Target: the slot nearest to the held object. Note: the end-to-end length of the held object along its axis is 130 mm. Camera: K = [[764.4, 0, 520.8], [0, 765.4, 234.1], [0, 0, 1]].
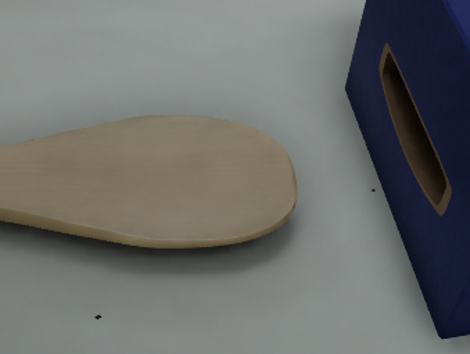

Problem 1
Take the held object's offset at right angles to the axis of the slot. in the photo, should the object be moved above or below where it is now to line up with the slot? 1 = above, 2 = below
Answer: 1
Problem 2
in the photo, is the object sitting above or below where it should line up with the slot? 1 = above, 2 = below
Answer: 2
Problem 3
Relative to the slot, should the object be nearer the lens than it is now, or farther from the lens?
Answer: Nearer
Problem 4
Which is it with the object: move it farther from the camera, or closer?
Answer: Move it closer to the camera, 8 mm.
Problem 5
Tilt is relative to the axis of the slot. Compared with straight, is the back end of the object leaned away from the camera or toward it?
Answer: Away from the camera
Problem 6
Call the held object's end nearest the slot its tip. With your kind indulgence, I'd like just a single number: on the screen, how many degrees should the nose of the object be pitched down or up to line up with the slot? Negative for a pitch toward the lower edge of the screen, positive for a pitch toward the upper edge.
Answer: +2°
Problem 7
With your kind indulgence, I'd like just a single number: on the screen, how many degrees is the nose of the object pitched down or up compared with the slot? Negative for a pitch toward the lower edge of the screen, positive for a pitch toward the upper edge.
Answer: -2°
